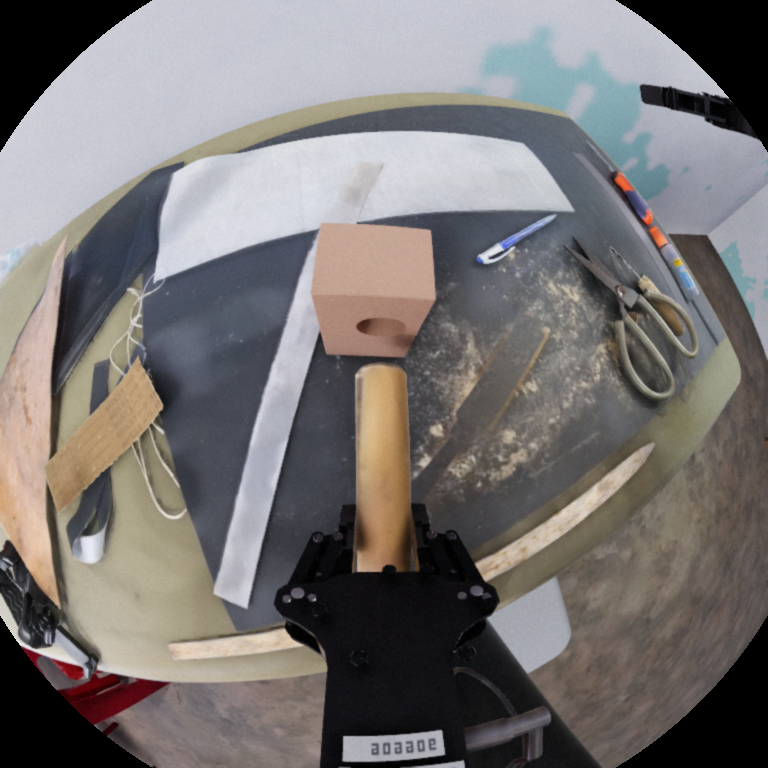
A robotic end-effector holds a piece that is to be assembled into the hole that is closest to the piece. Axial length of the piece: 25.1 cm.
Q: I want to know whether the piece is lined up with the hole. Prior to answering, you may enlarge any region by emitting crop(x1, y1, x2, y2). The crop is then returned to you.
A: crop(270, 290, 550, 570)
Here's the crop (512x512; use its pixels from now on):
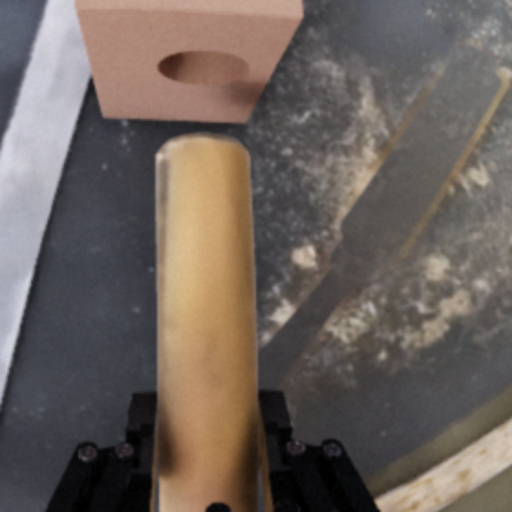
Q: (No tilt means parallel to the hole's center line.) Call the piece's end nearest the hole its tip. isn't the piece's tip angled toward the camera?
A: no
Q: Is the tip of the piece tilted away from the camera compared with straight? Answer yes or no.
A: yes
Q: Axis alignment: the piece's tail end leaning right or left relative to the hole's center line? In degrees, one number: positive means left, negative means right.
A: -1
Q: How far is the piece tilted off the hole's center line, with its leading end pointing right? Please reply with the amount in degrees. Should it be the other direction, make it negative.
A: -1
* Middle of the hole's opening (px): (203, 68)
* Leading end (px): (202, 146)
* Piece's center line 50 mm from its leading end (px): (204, 292)
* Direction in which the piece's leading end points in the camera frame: [-0.01, -0.94, 0.34]
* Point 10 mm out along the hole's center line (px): (203, 95)
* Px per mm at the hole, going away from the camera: 1.1
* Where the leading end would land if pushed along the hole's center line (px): (204, 68)
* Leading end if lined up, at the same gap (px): (202, 146)
